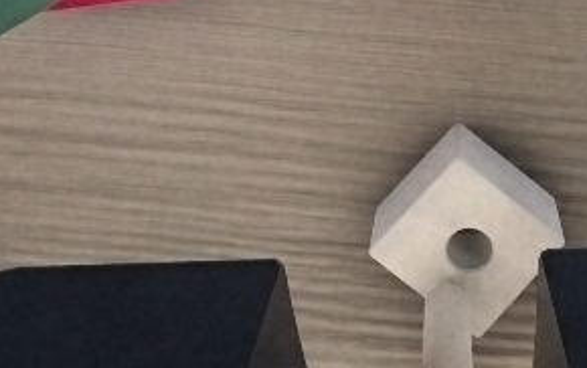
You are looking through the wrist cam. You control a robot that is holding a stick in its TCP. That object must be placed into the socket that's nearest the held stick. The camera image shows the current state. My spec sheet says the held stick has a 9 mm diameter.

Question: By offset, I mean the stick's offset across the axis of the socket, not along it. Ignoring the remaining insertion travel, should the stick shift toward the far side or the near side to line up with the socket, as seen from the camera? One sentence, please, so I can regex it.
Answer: It should shift toward the near side.

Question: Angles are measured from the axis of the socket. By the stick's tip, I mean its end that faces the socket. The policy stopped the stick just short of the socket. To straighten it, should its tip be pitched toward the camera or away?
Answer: Its tip should be pitched toward the camera.

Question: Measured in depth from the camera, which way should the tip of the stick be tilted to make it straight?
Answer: Toward the camera

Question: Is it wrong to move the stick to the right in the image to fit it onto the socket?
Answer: No

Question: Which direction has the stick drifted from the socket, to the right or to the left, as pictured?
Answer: It has drifted to the left.

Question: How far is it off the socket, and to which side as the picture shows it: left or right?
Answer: 5 mm to the left
